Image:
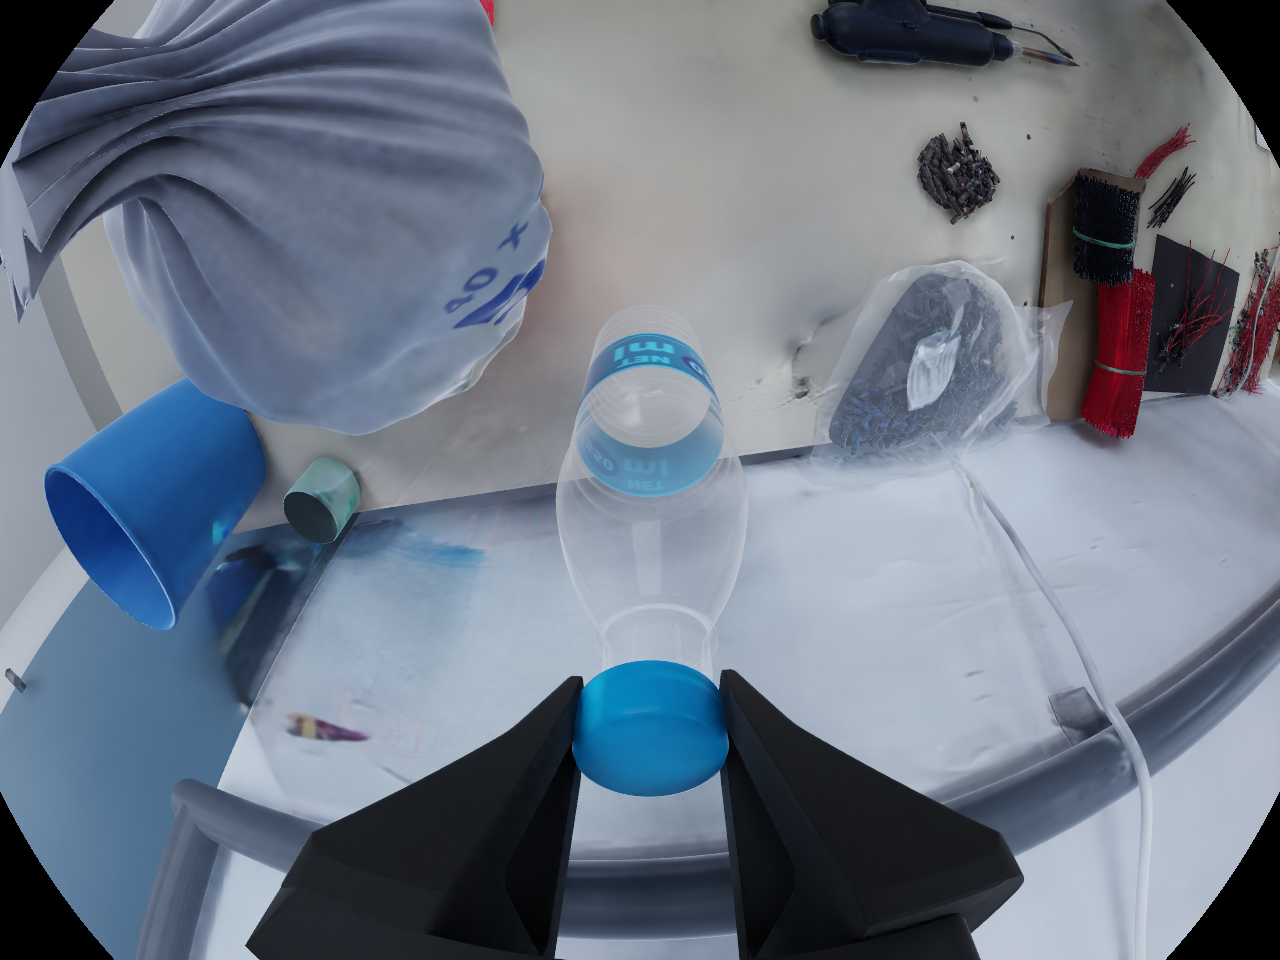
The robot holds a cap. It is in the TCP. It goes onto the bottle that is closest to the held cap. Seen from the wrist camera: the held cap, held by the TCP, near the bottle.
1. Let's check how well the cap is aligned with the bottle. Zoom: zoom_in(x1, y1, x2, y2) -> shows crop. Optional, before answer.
zoom_in(520, 590, 770, 840)
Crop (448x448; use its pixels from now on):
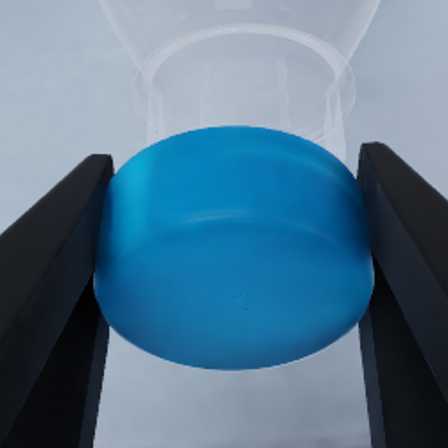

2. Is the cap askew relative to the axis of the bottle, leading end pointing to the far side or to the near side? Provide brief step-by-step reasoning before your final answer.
If it were straight, the cap would be seen about 62° from end-on
It's seen about 48° from end-on
Its back end leans 62 - 48 = 14° to the near side, so its leading end points to the far side
Final answer: Far side

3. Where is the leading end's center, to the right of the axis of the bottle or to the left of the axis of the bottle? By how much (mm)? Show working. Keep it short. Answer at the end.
Leading end at [232, 216], bottle at [246, 176]
Gap along the axis ≈ 6.4 mm
Pushed straight on, it lands at [232, 174]
Its miss has a component of 13.8 px left
Scale that way ≈ 7.72 px/mm
Offset = 13.8 / 7.72 = 1.8 mm
Final answer: Left, 1.8 mm

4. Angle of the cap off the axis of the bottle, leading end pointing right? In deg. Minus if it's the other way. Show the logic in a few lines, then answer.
Leading end at [232, 216]
10 mm back along its center line: [233, 277]
If it were straight, that would be at [233, 287]
The difference has a component of 0.3 px right
At about 8.51 px/mm, that's 0.3 / 8.51 = 0.0 mm
Its back end leans asin(0.0 / 10) = 0° that way
Final answer: 0

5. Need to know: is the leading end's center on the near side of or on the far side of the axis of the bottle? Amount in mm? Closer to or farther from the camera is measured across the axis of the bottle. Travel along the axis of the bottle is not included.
Near side, 0.6 mm

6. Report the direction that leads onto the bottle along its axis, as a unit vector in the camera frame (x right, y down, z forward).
[0.00, -0.57, 0.82]
